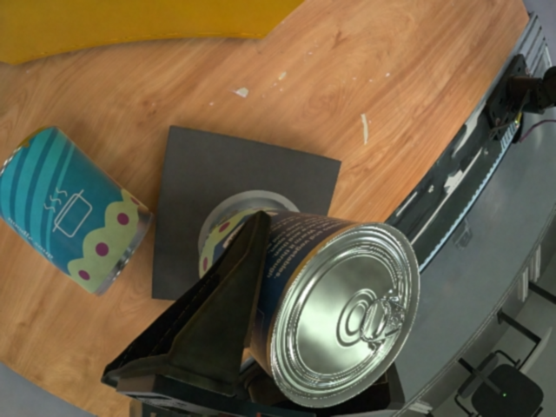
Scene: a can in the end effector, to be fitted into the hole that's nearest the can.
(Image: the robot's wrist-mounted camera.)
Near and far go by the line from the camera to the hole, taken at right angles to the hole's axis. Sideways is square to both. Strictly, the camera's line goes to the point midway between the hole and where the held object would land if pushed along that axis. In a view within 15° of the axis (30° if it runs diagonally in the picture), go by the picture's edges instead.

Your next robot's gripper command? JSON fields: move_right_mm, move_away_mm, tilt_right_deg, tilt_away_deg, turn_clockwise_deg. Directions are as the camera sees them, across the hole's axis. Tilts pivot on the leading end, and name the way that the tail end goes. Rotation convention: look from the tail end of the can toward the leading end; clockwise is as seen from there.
{"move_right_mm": 7.5, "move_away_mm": 7.3, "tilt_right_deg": -15, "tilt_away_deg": 7, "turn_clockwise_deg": 0}
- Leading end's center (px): [254, 263]
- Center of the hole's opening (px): [254, 245]
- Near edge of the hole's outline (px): [232, 203]
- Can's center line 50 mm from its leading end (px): [288, 283]
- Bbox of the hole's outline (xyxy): [205, 197, 300, 286]
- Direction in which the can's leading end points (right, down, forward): [-0.48, -0.07, 0.88]
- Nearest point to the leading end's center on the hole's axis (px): [266, 265]
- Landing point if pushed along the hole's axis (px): [243, 242]
